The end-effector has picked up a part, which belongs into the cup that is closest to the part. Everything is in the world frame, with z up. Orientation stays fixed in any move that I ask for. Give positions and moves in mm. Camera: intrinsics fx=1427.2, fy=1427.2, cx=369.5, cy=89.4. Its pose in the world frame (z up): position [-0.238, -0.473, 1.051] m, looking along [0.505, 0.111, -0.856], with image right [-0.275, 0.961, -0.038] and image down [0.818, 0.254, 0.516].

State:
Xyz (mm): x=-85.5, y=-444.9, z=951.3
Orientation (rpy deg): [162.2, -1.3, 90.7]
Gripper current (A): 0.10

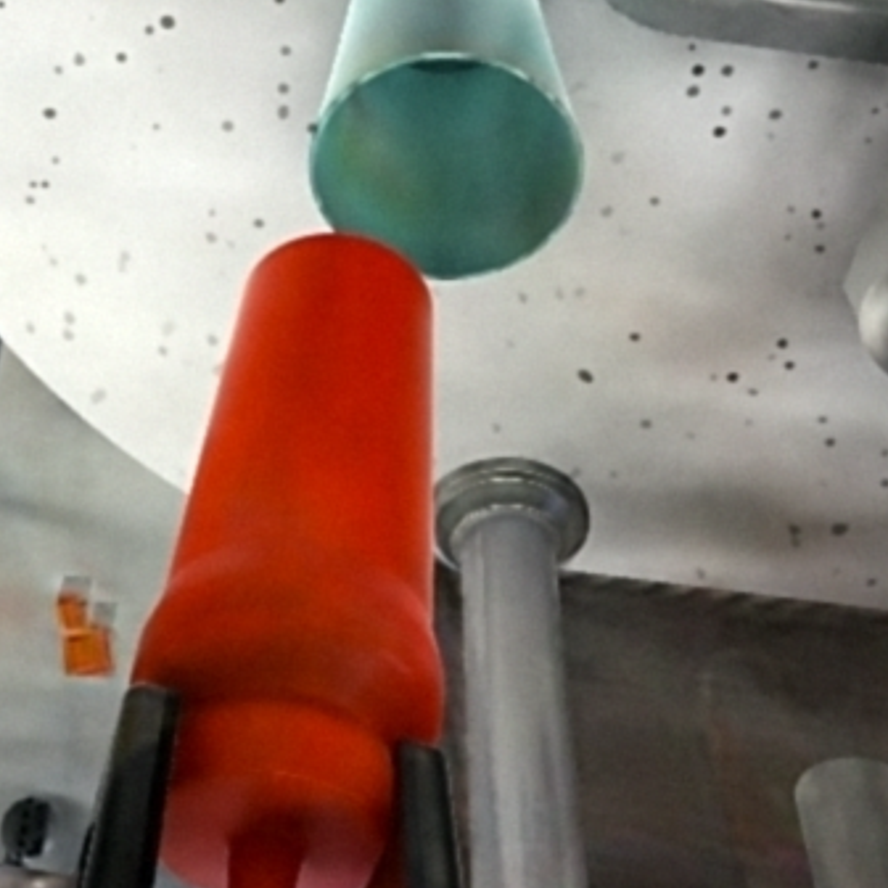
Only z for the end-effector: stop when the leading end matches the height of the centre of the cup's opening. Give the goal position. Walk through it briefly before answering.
Now at x=-85.5, y=-444.9, z=951.3
Move by x=0.0, y=0.0, z=-26.3
x: -85.5 + 0.0 = -85.5
y: -444.9 + 0.0 = -444.9
z: 951.3 - 26.3 = 925.0
Answer: x=-85.5, y=-444.9, z=925.0

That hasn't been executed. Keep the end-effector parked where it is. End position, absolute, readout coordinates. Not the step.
x=-85.5, y=-444.9, z=951.3
